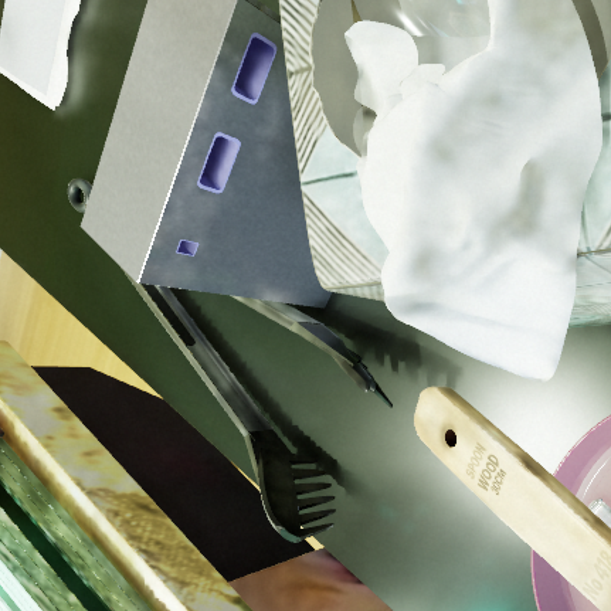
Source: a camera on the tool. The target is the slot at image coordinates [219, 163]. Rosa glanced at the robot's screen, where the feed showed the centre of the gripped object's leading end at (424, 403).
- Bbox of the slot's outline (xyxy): [198, 134, 239, 191]
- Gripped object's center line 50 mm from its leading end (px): (514, 486)
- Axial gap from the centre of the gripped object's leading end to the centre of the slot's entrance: 156.8 mm
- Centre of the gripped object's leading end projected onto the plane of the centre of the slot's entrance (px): (159, 157)
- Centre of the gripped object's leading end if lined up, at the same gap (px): (468, 388)
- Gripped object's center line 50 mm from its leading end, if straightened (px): (525, 496)
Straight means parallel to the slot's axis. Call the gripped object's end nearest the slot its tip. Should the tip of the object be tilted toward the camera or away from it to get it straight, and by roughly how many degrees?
Toward the camera, 15°
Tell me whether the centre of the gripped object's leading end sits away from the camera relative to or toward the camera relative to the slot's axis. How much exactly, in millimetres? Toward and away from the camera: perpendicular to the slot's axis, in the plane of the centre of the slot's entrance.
Toward, 14.0 mm
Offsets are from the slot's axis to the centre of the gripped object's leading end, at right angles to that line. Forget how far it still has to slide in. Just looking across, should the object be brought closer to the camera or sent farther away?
farther away
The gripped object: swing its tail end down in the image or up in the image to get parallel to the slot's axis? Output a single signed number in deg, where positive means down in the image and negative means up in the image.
1
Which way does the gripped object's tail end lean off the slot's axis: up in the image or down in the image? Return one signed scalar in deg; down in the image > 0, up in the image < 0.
-1
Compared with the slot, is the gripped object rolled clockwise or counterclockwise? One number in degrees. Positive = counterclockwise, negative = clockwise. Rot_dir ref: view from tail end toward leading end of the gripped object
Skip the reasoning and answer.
9
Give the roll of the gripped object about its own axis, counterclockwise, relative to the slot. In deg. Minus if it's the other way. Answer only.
9
